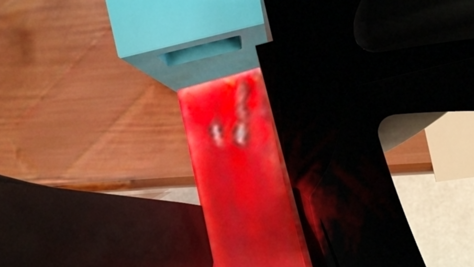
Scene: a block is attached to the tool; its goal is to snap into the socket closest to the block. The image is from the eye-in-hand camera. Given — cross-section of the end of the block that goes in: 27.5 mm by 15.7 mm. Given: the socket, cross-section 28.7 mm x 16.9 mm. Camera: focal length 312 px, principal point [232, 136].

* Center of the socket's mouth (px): [201, 52]
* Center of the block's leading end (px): [223, 82]
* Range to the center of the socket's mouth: 11.4 cm
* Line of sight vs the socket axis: 74 degrees

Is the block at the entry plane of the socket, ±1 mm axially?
No
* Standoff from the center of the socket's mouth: 13.7 mm
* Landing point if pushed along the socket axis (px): [214, 40]
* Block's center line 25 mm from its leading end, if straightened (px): [240, 157]

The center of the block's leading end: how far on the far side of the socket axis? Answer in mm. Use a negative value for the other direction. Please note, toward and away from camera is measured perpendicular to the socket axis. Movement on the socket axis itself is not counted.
-9.4

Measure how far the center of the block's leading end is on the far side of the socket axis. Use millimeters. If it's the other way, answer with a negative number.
-9.4

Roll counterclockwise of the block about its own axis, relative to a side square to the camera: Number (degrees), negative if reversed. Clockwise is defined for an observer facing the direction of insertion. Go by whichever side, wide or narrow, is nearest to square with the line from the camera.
11

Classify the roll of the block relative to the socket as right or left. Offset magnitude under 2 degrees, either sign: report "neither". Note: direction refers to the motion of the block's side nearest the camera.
Left

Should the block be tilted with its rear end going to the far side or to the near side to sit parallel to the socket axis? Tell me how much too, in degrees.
4 degrees to the far side

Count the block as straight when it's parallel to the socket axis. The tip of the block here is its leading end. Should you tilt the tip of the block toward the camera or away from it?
toward
